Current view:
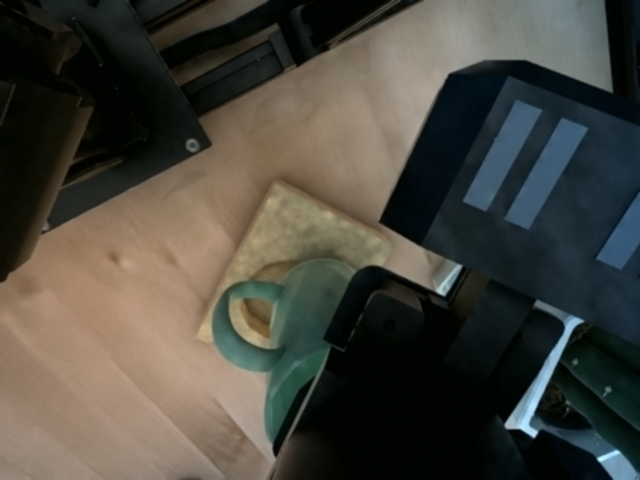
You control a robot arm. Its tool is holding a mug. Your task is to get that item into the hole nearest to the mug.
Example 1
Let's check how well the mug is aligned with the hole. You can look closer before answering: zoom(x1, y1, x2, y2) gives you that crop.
zoom(170, 140, 440, 410)
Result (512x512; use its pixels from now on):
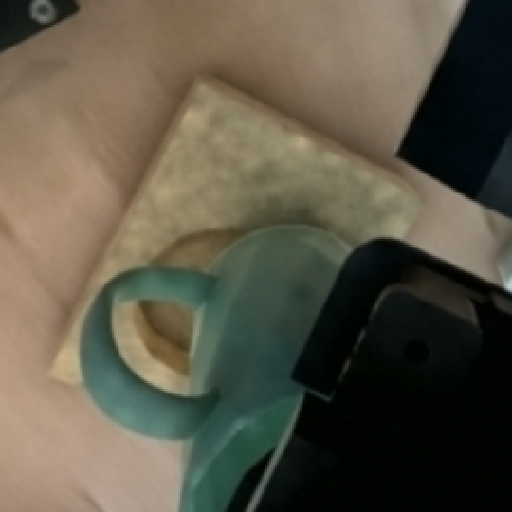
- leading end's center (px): x=283, y=302
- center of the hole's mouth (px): x=222, y=307
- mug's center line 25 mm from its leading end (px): x=295, y=338
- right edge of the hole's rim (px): x=309, y=289
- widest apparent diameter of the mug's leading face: 171 px
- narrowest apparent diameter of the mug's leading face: 145 px
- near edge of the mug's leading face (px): x=270, y=226
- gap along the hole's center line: 9.7 mm
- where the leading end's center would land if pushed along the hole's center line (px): x=280, y=289
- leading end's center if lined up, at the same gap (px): x=224, y=320
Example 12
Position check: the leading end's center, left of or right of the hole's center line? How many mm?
24.5 mm right
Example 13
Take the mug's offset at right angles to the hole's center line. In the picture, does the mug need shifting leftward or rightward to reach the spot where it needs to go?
It needs shifting leftward.
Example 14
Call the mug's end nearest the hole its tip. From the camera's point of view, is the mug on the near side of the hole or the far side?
The near side.
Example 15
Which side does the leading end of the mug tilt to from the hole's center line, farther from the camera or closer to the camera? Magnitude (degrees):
1 degree closer
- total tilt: 1 degree
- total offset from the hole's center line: 24.6 mm
